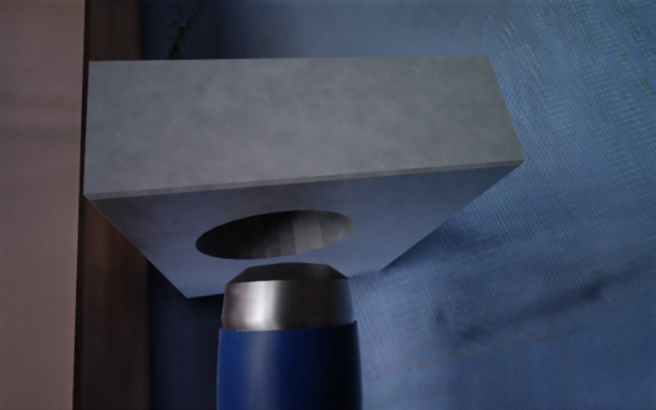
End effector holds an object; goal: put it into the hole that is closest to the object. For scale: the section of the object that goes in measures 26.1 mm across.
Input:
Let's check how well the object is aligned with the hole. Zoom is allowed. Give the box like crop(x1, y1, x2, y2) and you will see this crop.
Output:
crop(110, 100, 420, 410)
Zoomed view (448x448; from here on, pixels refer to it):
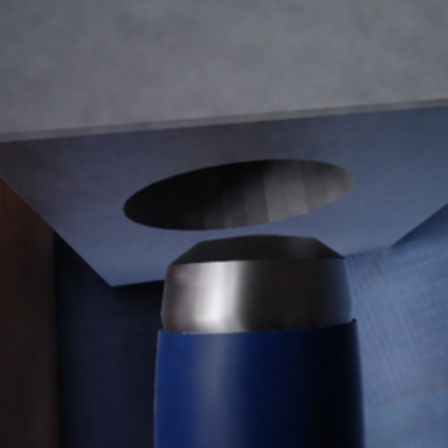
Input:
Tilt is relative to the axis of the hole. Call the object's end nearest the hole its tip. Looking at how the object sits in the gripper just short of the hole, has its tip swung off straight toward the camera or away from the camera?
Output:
Its tip has swung 8.2° toward the camera.
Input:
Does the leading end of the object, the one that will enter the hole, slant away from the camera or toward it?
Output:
toward
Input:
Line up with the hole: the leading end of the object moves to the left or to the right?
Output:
Left
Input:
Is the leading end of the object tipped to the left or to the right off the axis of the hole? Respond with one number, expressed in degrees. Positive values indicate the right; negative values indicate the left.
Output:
6.2
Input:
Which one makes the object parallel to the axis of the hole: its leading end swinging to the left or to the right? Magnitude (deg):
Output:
Left, 6.2°
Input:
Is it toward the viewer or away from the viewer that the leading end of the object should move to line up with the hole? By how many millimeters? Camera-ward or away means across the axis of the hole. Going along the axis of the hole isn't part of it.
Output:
Toward, 2 mm
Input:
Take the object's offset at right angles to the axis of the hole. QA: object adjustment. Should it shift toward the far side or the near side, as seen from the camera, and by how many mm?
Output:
Near side, 2 mm
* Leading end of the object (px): (257, 233)
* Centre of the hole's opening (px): (242, 200)
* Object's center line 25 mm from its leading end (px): (261, 428)
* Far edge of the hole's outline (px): (246, 226)
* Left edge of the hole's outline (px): (125, 216)
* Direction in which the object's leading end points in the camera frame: [-0.04, -0.98, 0.21]
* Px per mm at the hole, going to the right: 7.3
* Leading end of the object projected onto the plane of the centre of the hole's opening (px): (253, 201)
